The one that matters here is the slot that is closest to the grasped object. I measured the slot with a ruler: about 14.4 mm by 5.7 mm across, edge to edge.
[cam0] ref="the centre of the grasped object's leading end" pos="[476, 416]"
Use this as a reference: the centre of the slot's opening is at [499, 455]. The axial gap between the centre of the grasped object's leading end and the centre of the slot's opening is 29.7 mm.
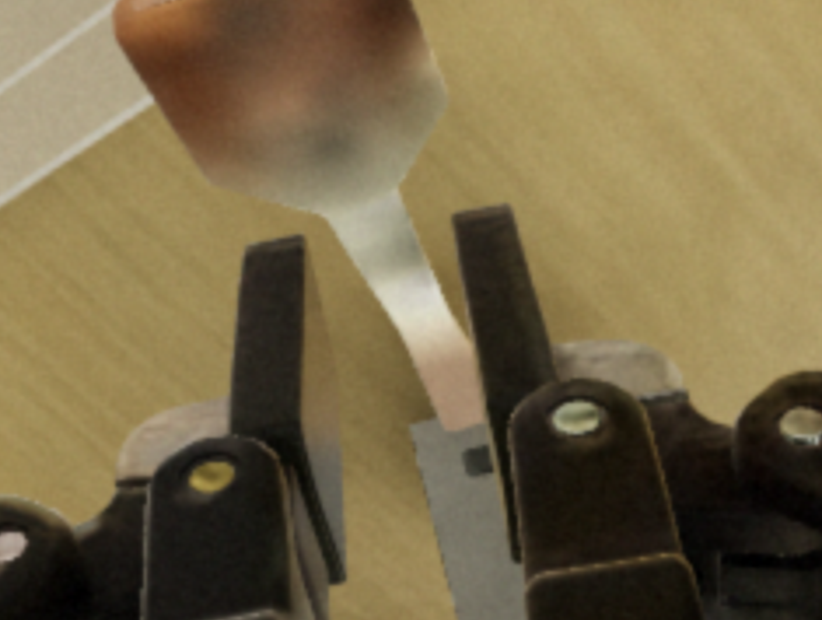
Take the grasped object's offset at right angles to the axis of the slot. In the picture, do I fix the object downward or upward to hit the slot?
Fix it downward in the picture.
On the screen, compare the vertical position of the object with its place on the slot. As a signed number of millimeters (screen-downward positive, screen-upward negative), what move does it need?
+1.9 mm
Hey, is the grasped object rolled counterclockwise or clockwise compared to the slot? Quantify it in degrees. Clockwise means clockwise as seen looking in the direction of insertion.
4 degrees counterclockwise
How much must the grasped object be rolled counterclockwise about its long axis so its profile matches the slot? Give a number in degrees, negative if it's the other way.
-4
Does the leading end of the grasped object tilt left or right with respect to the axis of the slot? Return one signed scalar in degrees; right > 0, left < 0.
0
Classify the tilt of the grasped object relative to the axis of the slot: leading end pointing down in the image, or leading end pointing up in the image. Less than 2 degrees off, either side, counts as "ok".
ok
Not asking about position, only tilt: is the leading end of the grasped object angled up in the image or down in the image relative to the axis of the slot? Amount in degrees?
1 degree down
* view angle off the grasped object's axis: 14 degrees
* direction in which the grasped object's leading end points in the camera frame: [0.10, 0.45, 0.89]
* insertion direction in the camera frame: [0.11, 0.43, 0.90]
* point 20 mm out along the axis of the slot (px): [487, 437]
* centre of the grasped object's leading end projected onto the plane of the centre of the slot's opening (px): [495, 446]
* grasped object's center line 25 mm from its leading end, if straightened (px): [456, 385]
